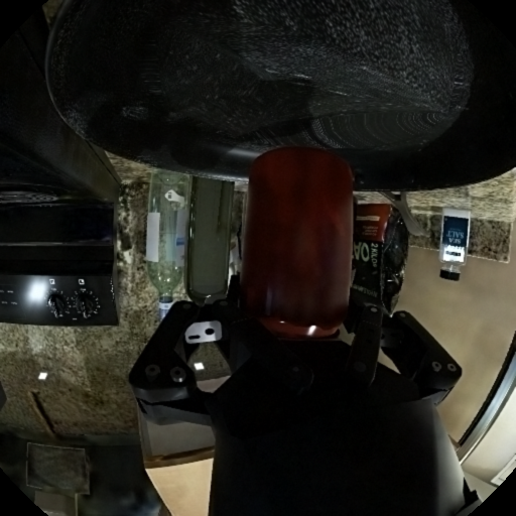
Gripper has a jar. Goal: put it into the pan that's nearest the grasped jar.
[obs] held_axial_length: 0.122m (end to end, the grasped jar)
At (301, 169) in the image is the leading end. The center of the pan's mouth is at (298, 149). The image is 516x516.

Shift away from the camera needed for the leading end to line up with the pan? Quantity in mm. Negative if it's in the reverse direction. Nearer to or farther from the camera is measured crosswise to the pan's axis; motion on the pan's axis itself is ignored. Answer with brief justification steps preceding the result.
Leading end at (301, 169), pan at (298, 149)
Gap along the axis ≈ 6.8 mm
Pushed straight in, it lands at (301, 160)
Its miss has a component of 10.3 px farther from the camera
Scale that way ≈ 0.46 px/mm
Offset = 10.3 / 0.46 = 22.4 mm
Answer: -22.4

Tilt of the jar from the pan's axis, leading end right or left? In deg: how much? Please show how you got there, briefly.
Leading end at (301, 169)
50 mm back along its center line: (298, 238)
If it were straight, that would be at (296, 238)
The difference has a component of 1.8 px right
At about 1.46 px/mm, that's 1.8 / 1.46 = 1.2 mm
Its rear end leans asin(1.2 / 50) = 1° that way, so its leading end points left
Answer: Left, 1 degree

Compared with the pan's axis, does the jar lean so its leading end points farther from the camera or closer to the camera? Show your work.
If it were straight, the jar would be seen about 75° from end-on
It's seen about 64° from end-on
Its rear end leans 75 - 64 = 11° closer to the camera, so its leading end points farther from the camera
Answer: Farther
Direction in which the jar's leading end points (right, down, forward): [0.08, -1.00, 0.05]
